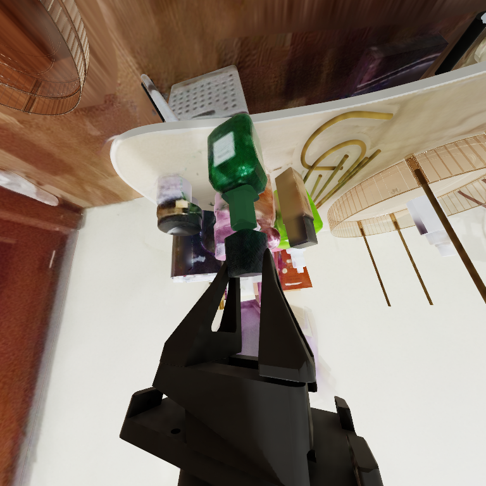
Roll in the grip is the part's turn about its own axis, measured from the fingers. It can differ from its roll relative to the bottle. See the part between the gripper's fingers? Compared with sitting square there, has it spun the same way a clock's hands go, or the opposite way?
It has spun the opposite way to a clock's hands, by 26.9°.
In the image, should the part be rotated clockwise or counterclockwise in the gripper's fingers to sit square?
clockwise
